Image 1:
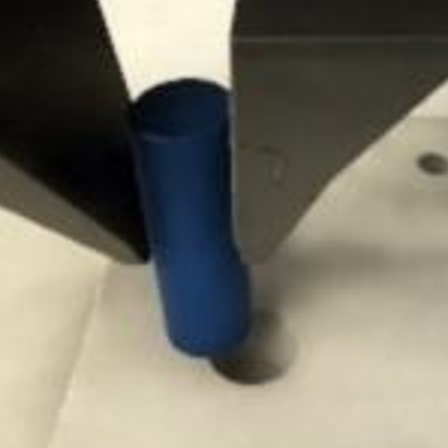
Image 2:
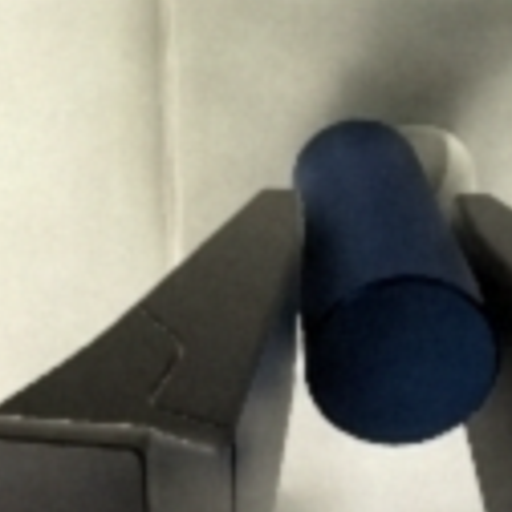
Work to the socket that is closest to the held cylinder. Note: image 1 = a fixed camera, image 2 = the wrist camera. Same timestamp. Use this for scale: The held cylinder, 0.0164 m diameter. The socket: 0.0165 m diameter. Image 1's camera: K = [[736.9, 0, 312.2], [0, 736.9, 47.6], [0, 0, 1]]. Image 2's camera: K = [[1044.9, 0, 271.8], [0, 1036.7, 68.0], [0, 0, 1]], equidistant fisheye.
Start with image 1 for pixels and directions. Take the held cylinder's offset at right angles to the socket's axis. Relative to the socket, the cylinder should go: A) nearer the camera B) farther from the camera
A
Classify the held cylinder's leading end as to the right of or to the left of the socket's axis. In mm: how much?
left, 8 mm
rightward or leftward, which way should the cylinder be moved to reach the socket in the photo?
rightward
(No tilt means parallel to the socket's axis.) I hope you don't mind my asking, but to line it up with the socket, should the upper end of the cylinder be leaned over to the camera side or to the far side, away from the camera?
Far side
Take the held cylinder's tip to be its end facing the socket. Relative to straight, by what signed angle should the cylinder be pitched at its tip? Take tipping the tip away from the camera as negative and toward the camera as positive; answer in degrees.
+3°
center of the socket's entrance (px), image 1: [252, 344]
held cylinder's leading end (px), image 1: [210, 321]
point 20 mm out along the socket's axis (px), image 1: [256, 264]
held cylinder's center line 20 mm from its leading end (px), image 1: [200, 243]
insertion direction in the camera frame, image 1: [-0.07, 0.88, 0.47]
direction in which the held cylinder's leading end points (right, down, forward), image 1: [0.02, 0.85, 0.52]
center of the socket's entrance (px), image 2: [413, 187]
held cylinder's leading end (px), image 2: [356, 180]
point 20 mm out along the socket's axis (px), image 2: [452, 234]
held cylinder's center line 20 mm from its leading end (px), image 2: [371, 238]
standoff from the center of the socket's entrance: 3 mm
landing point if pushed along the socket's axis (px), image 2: [352, 173]
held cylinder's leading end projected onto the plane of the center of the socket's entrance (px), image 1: [210, 333]
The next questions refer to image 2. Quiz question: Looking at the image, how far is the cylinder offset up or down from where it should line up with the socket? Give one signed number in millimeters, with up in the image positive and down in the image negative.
+2 mm
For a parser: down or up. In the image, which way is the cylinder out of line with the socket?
up
